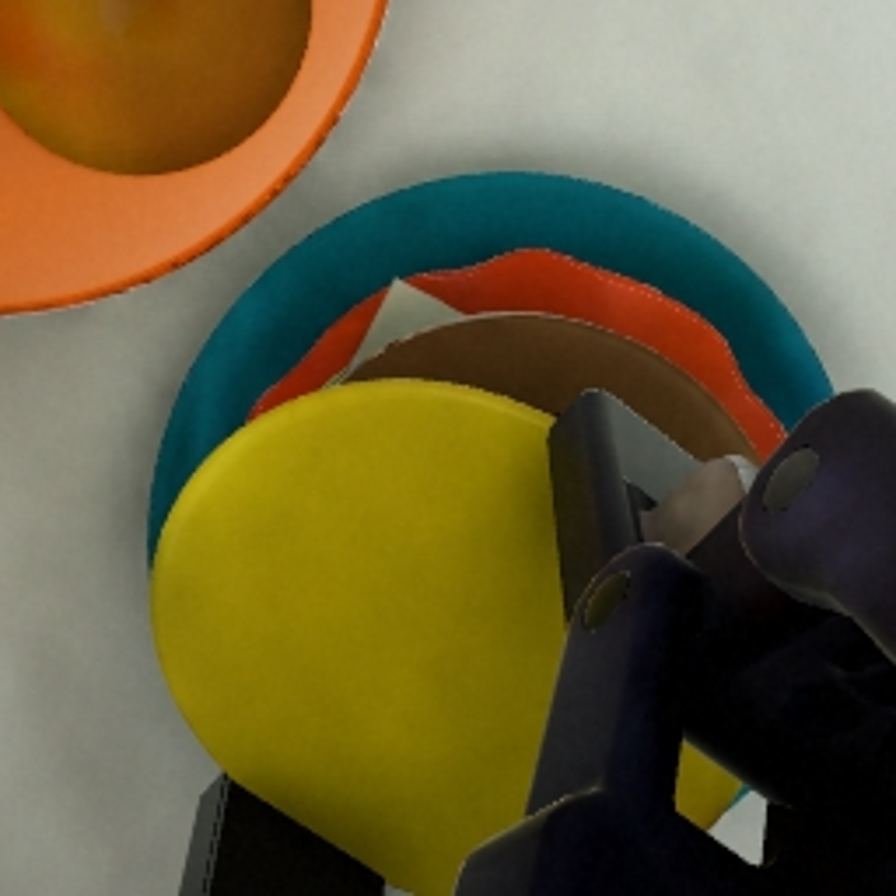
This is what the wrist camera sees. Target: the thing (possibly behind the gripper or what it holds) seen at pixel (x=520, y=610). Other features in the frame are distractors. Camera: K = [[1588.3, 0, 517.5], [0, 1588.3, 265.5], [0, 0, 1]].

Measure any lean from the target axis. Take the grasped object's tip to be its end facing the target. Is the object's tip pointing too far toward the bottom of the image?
No

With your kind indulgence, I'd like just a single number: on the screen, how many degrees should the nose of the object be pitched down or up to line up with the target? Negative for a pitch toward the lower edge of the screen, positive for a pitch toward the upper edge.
-16°

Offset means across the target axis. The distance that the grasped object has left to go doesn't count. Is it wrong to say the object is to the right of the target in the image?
Yes

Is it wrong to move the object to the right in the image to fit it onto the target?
No
